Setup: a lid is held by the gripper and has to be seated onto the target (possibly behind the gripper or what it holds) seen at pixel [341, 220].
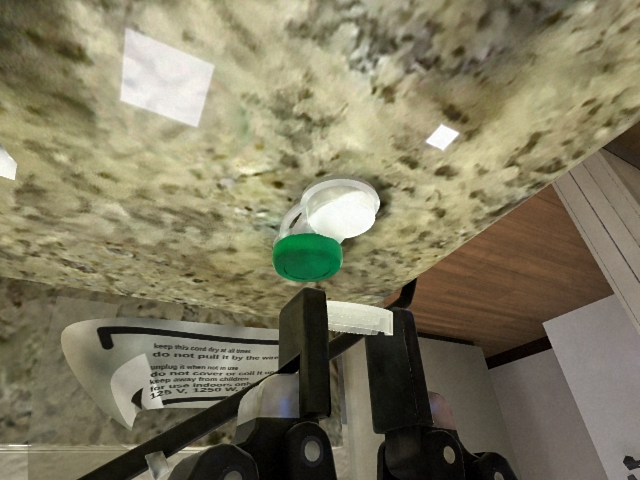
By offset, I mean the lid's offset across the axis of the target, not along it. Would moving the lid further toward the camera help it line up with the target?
Yes
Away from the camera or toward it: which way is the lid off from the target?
away
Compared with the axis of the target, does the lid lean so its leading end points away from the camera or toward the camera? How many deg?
toward, 17°
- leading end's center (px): [347, 308]
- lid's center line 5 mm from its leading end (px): [346, 322]
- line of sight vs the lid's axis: 83°
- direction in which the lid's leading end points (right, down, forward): [0.13, -0.95, 0.29]
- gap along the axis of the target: 34.5 mm
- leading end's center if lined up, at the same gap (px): [349, 301]
